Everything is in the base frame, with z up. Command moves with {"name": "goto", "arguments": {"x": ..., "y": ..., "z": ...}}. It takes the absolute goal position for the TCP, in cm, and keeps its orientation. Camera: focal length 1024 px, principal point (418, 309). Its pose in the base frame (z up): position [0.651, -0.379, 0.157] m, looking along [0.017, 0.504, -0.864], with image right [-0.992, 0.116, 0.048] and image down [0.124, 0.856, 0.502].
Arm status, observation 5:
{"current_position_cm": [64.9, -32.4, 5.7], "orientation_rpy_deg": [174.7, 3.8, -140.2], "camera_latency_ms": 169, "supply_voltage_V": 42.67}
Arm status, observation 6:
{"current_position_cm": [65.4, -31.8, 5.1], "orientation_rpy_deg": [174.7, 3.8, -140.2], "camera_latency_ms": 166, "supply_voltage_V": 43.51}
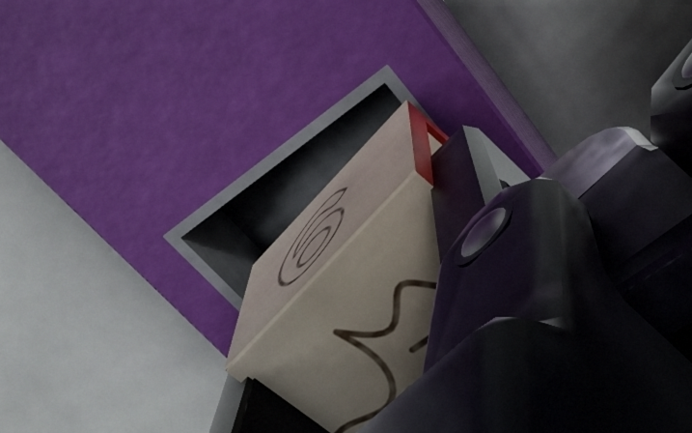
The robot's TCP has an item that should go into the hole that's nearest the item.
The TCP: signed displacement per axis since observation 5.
[0.5, 0.6, -0.6]
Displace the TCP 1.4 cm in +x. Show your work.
Now at [65.4, -31.8, 5.1]
Move by [1.4, 0.0, 0.0]
x: 65.4 + 1.4 = 66.8
y: -31.8 + 0.0 = -31.8
z: 5.1 + 0.0 = 5.1
Answer: {"name": "goto", "arguments": {"x": 66.8, "y": -31.8, "z": 5.1}}
